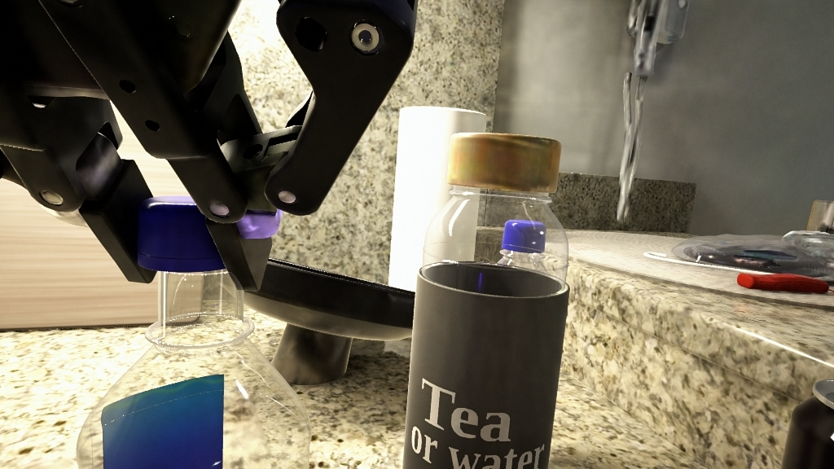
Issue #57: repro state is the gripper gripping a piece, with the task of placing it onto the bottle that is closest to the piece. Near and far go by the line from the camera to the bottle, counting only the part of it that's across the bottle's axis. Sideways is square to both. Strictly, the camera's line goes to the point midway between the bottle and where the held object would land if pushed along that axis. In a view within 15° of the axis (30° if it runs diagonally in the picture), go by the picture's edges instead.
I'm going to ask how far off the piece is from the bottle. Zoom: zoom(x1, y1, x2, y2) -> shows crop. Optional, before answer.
zoom(80, 150, 280, 350)
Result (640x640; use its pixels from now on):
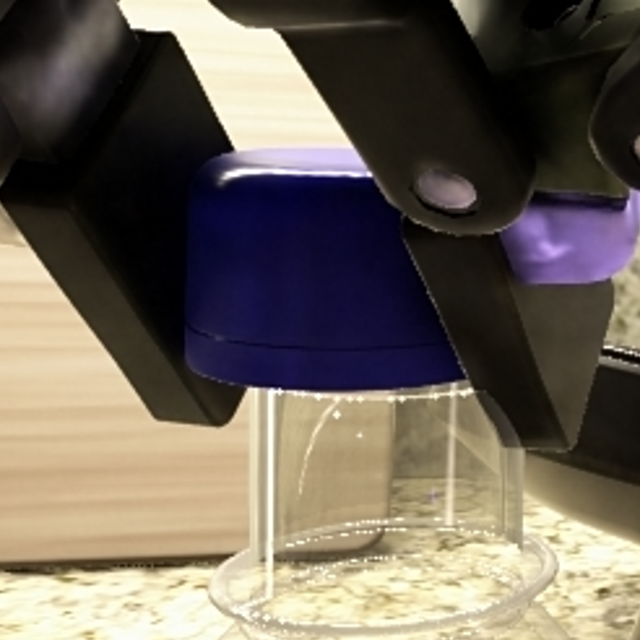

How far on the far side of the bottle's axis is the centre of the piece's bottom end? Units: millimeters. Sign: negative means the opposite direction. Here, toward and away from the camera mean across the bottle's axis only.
2.2

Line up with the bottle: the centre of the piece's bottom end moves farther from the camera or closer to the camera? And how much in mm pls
2.2 mm closer

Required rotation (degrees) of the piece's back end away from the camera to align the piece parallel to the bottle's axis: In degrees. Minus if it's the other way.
1
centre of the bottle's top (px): (392, 370)
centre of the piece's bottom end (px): (358, 356)
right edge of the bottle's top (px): (527, 368)
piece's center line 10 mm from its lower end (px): (358, 258)
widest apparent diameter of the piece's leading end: 331 px
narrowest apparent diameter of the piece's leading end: 66 px
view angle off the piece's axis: 77°
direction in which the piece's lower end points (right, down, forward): [-0.07, 0.99, 0.15]
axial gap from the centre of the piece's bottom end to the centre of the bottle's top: 1.0 mm
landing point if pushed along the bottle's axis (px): (358, 366)
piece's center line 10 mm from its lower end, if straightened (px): (358, 258)
